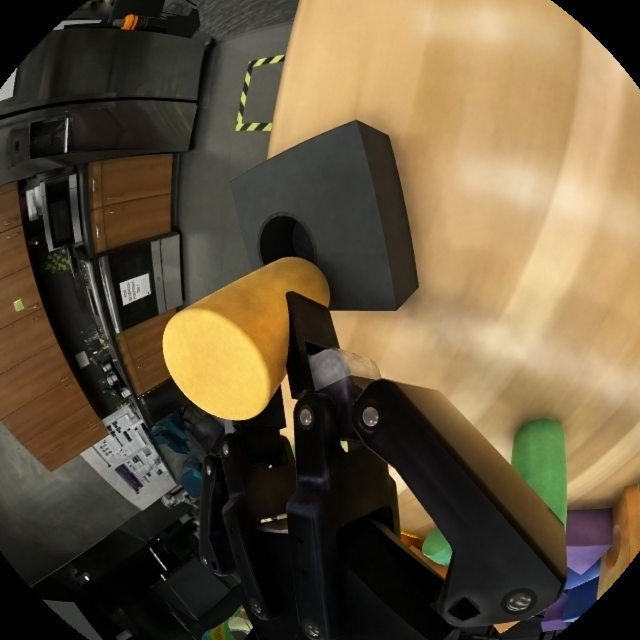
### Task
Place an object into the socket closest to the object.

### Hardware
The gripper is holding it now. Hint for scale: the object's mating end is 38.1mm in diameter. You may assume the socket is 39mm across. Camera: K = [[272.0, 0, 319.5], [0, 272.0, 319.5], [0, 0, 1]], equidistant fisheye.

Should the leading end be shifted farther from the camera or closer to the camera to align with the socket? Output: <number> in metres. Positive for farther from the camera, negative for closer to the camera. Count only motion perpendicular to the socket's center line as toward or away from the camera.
0.0035
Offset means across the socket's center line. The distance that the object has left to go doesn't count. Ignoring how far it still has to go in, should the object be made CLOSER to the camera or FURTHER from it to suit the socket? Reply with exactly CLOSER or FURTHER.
FURTHER
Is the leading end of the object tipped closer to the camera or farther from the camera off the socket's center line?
Farther
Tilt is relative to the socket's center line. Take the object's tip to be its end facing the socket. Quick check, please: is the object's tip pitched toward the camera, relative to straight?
No
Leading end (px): (294, 292)
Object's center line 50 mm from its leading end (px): (248, 335)
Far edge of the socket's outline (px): (263, 261)
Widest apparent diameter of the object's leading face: 73 px
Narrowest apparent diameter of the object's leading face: 66 px
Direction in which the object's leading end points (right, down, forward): [0.24, -0.38, 0.89]
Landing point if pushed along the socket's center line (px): (304, 288)
